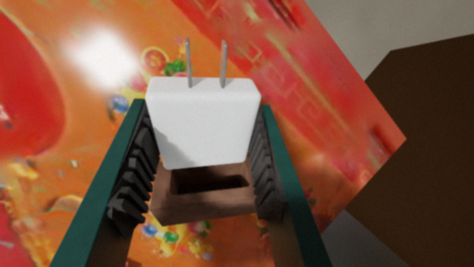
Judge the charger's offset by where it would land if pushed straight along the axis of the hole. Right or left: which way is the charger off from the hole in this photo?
It's off to the left.

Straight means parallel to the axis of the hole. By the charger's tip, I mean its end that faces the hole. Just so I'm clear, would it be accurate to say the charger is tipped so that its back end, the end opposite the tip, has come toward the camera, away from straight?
No

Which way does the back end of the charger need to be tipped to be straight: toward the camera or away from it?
The back end needs to be tipped toward the camera.

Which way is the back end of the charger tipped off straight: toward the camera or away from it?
The back end is tipped away from the camera.

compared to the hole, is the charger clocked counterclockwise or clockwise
counterclockwise

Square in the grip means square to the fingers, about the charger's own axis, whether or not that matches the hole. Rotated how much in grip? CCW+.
+5.7°

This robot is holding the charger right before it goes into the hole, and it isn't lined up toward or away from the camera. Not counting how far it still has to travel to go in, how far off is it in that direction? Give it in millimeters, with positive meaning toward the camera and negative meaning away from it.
-8.2 mm

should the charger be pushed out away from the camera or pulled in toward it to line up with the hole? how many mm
pulled in toward the camera, 8.2 mm

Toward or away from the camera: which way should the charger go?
Toward the camera
